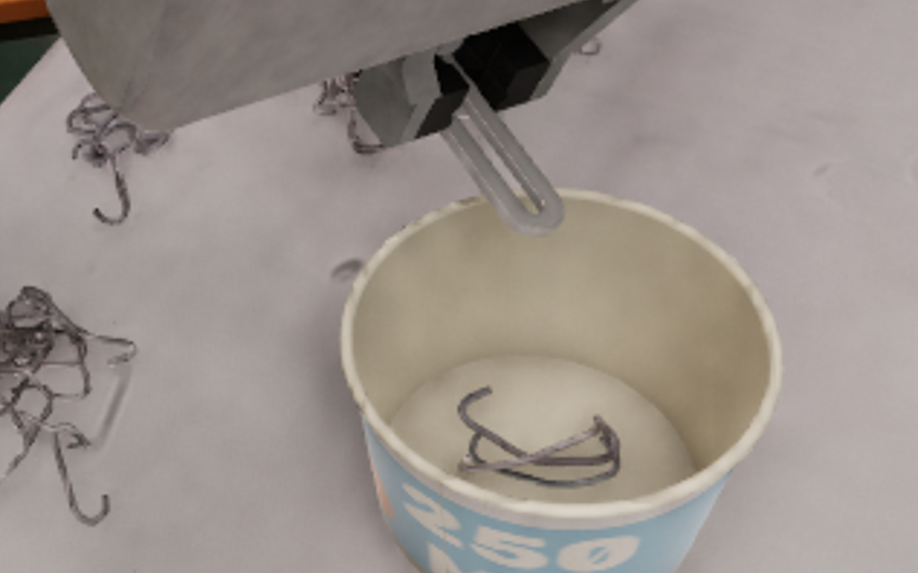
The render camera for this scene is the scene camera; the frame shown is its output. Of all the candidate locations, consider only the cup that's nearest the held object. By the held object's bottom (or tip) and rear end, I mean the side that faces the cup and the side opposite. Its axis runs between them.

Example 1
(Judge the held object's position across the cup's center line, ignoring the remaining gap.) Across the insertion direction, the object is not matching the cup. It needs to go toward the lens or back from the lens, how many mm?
Toward the lens, 23.1 mm.
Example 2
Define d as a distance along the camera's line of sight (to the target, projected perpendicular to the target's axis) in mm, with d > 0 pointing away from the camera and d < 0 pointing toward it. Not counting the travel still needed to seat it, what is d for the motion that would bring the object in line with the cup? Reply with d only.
-23.1
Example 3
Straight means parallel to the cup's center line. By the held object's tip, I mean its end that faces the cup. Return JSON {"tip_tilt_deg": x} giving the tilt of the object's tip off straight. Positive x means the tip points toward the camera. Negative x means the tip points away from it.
{"tip_tilt_deg": -5}
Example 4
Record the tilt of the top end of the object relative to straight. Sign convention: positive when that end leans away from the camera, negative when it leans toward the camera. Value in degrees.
-5°
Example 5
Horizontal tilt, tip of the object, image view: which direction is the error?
Left
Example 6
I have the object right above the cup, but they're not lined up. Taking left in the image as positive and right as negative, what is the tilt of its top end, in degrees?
-19°
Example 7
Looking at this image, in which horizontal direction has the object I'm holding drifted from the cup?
To the left.
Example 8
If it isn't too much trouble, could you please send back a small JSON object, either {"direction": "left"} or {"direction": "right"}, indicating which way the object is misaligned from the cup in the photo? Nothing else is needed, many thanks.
{"direction": "left"}
